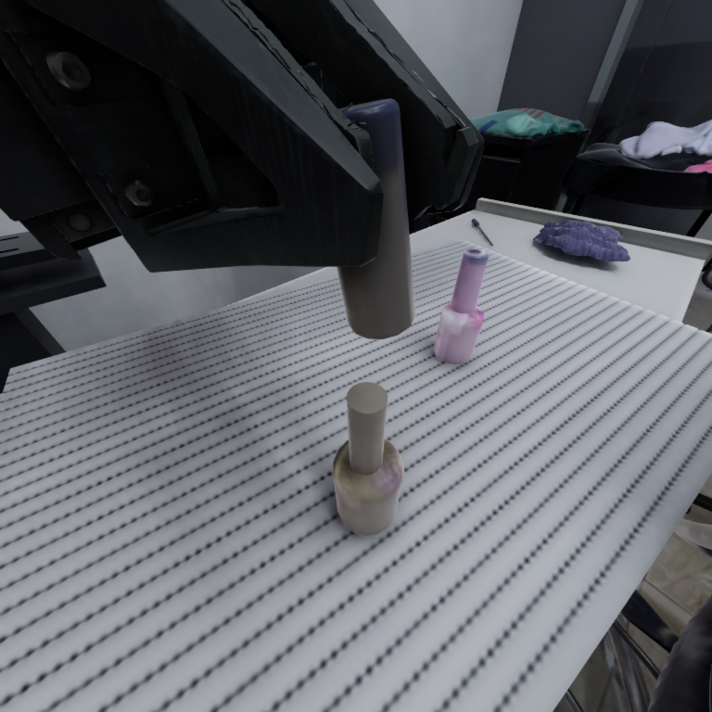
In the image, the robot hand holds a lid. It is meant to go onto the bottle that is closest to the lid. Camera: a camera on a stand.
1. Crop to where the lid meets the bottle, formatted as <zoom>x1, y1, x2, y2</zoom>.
<zoom>270, 240, 500, 470</zoom>
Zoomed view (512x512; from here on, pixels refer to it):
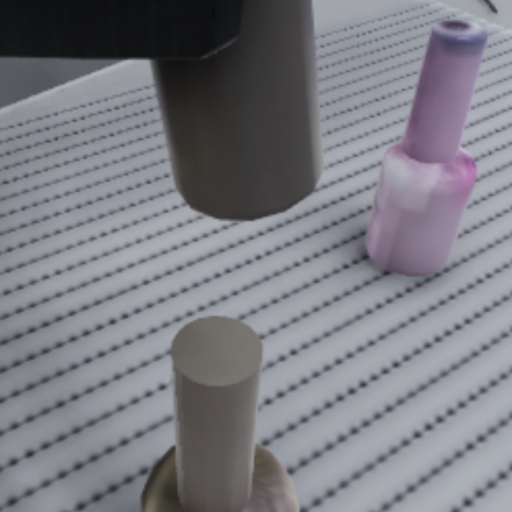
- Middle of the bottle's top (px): (217, 349)
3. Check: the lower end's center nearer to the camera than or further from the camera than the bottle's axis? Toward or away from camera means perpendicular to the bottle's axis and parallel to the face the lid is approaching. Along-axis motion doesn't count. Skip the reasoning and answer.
Further
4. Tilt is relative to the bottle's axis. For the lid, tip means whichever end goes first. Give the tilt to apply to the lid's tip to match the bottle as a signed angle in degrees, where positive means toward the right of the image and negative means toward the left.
-9.3°
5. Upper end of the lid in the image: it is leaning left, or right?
left
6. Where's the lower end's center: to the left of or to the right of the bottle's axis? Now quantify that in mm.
3.0 mm right
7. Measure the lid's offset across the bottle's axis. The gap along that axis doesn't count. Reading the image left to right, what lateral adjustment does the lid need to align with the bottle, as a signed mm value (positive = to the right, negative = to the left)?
-3.0 mm
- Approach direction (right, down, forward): [0.01, 0.76, 0.66]
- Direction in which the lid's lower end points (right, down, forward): [0.17, 0.73, 0.66]
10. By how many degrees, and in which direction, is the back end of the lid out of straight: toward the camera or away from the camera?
2.1°, toward the camera
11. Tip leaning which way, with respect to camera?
Away from the camera.
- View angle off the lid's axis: 54.3°
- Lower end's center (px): (249, 177)
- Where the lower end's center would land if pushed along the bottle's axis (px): (240, 339)
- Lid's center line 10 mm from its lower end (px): (237, 92)
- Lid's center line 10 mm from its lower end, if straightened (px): (255, 89)
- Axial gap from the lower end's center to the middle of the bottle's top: 25.1 mm
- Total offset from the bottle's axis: 3.5 mm
